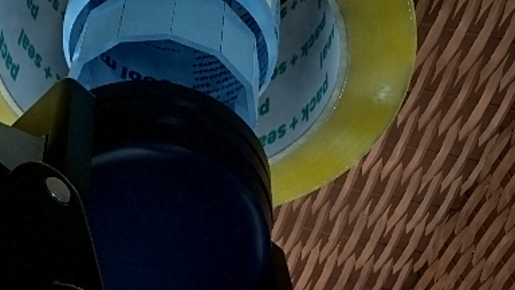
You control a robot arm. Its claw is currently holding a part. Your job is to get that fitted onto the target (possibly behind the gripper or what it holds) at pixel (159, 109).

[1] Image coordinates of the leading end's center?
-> x=150, y=179
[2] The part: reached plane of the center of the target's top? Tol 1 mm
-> No
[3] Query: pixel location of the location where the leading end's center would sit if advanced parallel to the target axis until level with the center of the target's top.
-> x=161, y=110
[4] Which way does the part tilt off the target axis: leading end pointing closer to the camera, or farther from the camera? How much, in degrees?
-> 9° farther
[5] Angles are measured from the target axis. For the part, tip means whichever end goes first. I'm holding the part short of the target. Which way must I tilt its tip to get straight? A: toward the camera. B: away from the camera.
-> A
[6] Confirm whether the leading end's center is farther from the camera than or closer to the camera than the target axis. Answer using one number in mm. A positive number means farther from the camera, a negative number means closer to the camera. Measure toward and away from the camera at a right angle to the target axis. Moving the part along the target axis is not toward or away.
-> 0.1
